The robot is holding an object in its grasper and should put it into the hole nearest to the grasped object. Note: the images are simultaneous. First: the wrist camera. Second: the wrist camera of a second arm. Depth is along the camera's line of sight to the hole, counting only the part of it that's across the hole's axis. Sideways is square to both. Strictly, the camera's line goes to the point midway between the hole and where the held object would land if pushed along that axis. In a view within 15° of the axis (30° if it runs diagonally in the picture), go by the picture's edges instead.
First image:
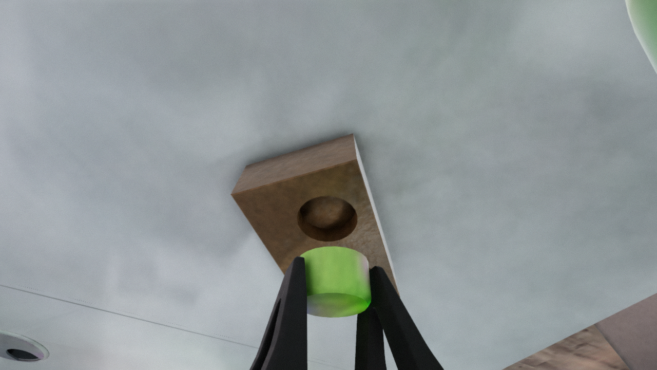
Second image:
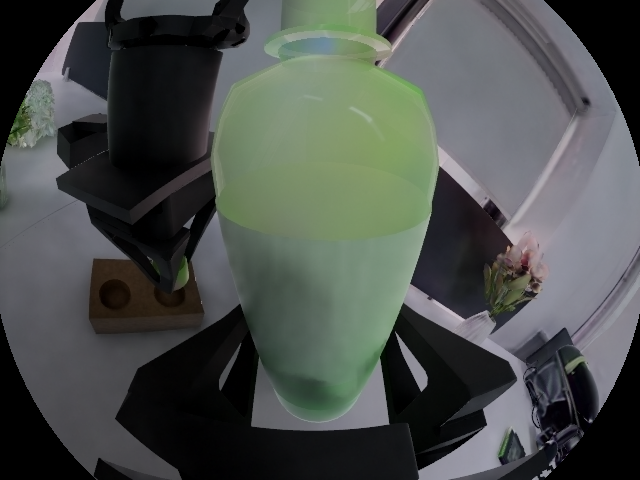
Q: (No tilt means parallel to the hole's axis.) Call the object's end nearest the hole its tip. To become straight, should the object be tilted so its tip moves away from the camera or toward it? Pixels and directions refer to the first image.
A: It should be tilted so its tip moves away from the camera.
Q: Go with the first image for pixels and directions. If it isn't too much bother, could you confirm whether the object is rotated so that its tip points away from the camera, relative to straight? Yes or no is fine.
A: No
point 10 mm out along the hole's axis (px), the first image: [326, 234]
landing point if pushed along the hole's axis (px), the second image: [169, 295]
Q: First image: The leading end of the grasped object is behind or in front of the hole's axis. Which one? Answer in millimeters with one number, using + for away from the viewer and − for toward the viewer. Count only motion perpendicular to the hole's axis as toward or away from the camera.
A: -0.1
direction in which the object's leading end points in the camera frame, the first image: [0.01, -0.73, 0.68]
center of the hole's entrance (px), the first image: [327, 220]
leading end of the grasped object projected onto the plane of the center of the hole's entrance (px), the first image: [332, 220]
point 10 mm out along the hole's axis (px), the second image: [170, 286]
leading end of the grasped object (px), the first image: [332, 264]
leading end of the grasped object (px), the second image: [171, 276]
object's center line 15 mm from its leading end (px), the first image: [332, 300]
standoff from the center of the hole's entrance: 28.1 mm
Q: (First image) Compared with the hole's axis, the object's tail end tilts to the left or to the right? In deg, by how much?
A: right, 1 deg
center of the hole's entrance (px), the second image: [169, 292]
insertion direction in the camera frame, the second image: [-0.52, 0.72, 0.46]
